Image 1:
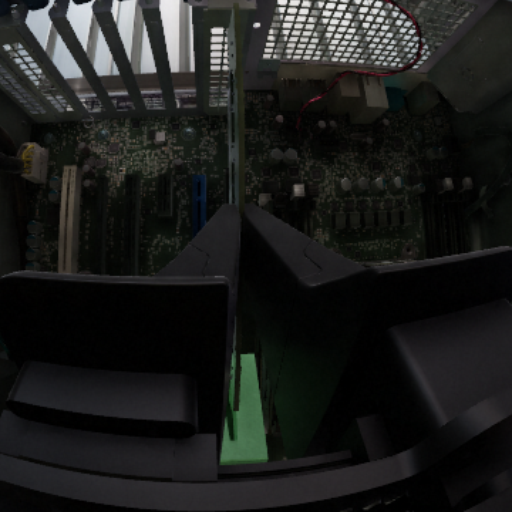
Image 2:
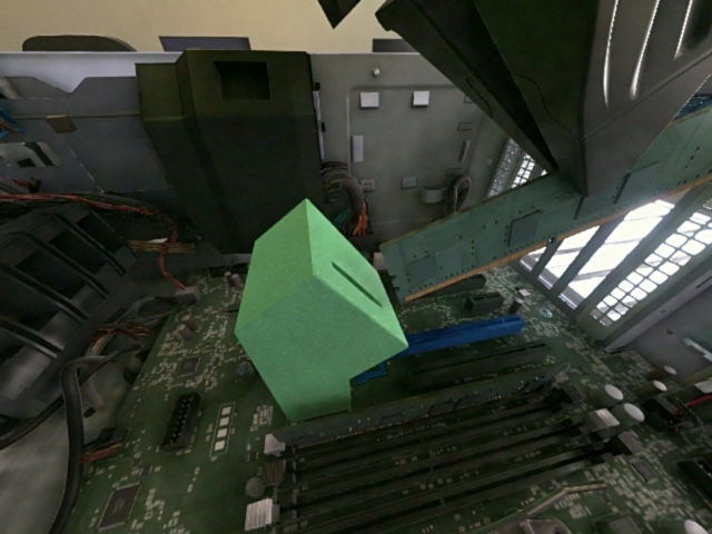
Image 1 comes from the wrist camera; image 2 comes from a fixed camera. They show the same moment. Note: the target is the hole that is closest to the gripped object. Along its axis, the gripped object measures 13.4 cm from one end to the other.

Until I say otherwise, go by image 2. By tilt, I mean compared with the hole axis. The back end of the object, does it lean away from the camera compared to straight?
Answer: Yes

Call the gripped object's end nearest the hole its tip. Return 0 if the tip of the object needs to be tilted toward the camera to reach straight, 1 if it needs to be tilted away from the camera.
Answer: 1

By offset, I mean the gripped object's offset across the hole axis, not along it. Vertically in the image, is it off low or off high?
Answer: Low

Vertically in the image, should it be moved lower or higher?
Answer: Higher

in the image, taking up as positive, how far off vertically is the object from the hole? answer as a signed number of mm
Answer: -3 mm

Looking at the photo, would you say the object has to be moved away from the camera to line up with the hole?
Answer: No

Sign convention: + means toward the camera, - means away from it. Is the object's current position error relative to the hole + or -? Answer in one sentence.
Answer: The error is -.

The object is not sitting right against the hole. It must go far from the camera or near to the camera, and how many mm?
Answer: Near to the camera, by 3 mm.

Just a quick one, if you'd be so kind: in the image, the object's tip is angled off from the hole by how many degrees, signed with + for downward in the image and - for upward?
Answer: -10.8°

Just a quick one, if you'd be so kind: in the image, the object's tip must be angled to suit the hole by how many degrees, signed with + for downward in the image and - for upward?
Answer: +10.8°
